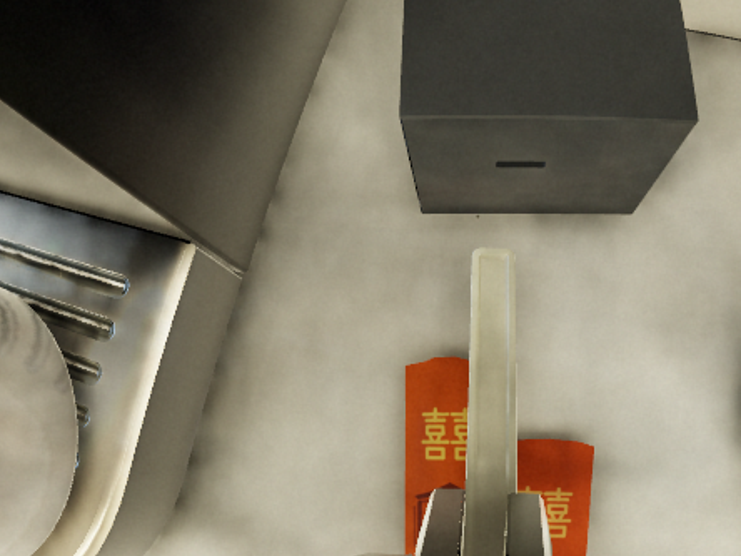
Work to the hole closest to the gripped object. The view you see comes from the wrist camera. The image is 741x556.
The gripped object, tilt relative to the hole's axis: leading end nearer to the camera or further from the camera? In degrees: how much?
1° further
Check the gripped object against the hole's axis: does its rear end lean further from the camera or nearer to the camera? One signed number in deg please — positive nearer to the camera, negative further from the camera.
1
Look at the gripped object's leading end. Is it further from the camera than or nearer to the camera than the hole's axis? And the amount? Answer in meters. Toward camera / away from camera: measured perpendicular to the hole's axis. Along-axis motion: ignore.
0.0018 m nearer
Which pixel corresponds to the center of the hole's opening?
[520, 164]
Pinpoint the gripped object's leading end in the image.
[493, 249]
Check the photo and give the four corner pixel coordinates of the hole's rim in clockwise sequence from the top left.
[496, 161], [546, 161], [544, 167], [495, 167]
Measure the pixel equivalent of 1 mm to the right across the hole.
4.3
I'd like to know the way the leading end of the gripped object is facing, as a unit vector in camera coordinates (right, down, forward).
[0.02, -0.98, 0.22]
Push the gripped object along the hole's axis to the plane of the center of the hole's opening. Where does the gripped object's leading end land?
[492, 162]
